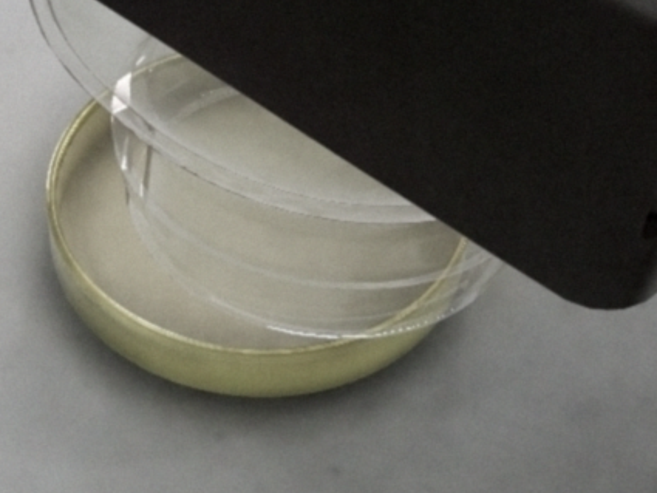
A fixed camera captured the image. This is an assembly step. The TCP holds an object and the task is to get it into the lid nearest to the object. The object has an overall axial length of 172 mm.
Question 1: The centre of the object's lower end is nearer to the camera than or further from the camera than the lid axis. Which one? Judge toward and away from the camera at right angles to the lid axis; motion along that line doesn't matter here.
Nearer
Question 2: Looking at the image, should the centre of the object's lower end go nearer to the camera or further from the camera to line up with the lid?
Further
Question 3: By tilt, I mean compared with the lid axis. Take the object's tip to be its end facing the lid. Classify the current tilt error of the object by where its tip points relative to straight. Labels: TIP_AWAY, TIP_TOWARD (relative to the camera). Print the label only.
TIP_TOWARD
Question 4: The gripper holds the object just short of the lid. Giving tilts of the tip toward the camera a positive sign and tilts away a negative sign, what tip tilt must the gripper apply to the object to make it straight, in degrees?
-6°
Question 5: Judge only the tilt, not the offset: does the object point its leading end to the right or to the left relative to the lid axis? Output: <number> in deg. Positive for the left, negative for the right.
+4
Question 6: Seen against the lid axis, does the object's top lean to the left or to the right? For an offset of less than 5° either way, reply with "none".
none
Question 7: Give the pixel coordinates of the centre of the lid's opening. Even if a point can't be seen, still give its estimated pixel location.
(259, 185)
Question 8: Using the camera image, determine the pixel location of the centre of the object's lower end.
(320, 199)
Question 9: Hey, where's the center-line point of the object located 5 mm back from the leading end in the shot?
(324, 175)
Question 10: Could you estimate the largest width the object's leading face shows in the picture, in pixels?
392 px
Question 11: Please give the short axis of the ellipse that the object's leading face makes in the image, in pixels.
260 px
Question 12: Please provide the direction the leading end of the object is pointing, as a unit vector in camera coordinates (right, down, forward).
[-0.07, 0.75, 0.66]
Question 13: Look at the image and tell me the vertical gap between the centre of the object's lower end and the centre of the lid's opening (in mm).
4.1 mm
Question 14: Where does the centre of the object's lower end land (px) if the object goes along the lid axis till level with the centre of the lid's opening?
(318, 217)
